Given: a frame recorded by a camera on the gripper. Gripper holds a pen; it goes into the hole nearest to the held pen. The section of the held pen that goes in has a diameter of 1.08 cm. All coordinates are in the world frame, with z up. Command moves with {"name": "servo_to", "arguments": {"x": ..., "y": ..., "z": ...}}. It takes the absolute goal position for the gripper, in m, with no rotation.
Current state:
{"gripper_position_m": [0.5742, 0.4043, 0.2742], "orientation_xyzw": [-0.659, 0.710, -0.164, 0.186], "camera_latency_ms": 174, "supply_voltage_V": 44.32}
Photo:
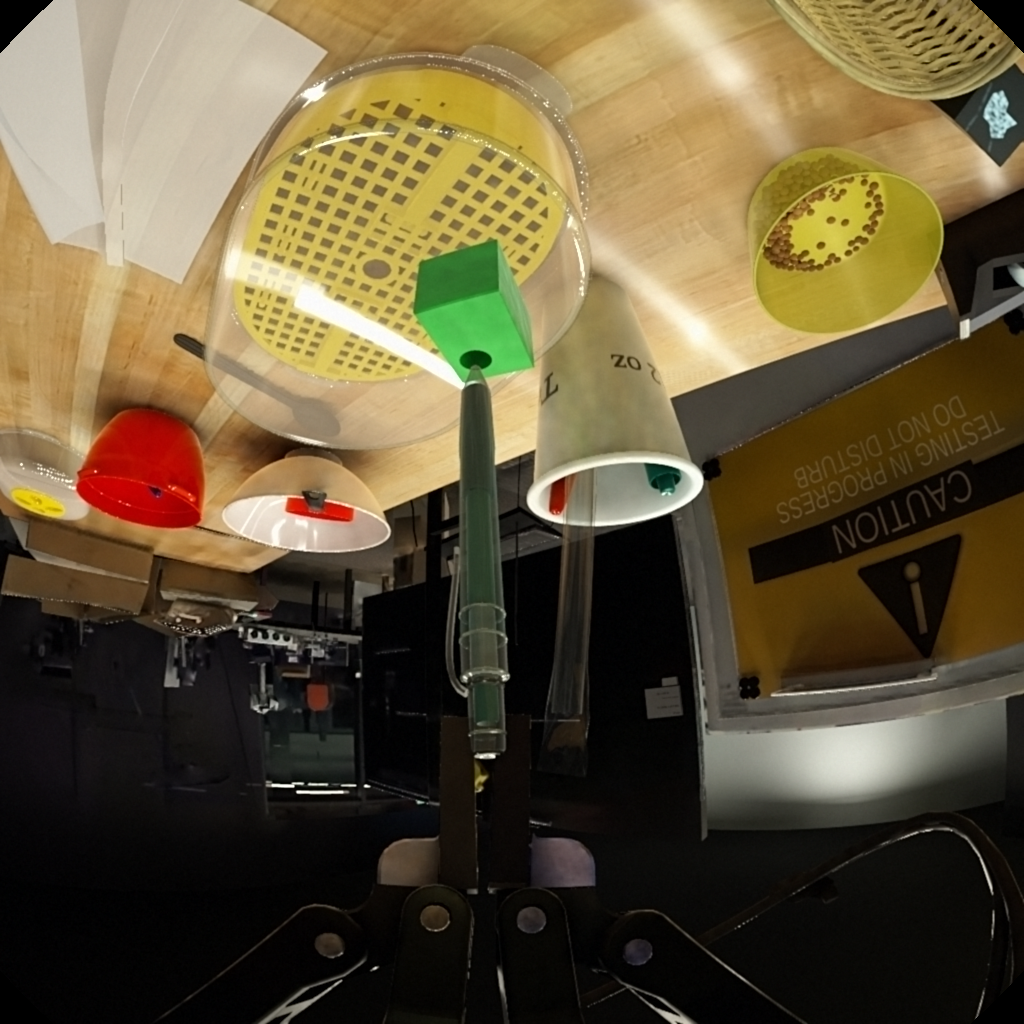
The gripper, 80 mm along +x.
{"name": "servo_to", "arguments": {"x": 0.6542, "y": 0.4043, "z": 0.2742}}
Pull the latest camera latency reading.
174 ms
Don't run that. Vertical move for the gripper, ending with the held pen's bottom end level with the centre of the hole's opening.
{"name": "servo_to", "arguments": {"x": 0.5742, "y": 0.4043, "z": 0.2642}}
